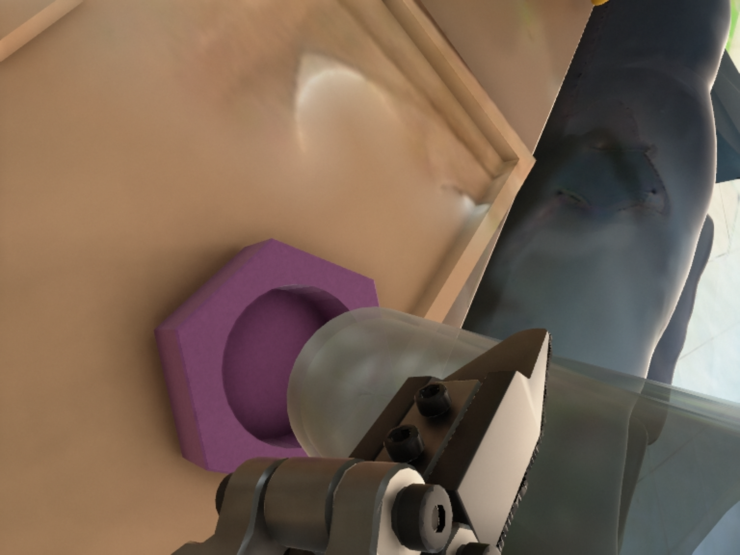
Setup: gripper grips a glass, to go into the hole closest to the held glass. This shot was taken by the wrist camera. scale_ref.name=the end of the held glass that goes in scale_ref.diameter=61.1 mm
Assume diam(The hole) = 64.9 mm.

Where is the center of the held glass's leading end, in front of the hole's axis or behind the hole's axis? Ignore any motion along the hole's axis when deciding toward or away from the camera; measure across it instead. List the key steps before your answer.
Leading end at [368, 390], hole at [300, 365]
Gap along the axis ≈ 37.2 mm
Pushed straight in, it lands at [316, 383]
Its miss has a component of 18.5 px away from the viewer
Scale that way ≈ 2.16 px/mm
Offset = 18.5 / 2.16 = 8.6 mm
Answer: Behind

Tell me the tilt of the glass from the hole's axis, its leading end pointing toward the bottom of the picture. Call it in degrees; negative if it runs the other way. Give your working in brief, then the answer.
Leading end at [368, 390]
50 mm back along its center line: [441, 441]
If it were straight, that would be at [469, 403]
The difference has a component of 40.4 px toward the bottom of the picture
At about 3.66 px/mm, that's 40.4 / 3.66 = 11.0 mm
Its tail end leans asin(11.0 / 50) = 13° that way, so its leading end points toward the top of the picture
Answer: -13

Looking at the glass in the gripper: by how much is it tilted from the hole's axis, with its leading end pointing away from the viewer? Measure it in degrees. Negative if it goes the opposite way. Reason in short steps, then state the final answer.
Leading end at [368, 390]
50 mm back along its center line: [441, 441]
If it were straight, that would be at [469, 403]
The difference has a component of 20.4 px toward the viewer
At about 2.61 px/mm, that's 20.4 / 2.61 = 7.8 mm
Its tail end leans asin(7.8 / 50) = 9° that way, so its leading end points away from the viewer
Answer: 9

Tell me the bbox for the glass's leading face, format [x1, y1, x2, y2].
[287, 307, 441, 471]

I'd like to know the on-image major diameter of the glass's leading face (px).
171

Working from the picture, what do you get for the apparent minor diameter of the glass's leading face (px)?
148

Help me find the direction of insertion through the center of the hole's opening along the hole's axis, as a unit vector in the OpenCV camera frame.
[-0.57, 0.08, 0.81]

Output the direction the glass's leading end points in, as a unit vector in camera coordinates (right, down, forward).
[-0.40, -0.10, 0.91]
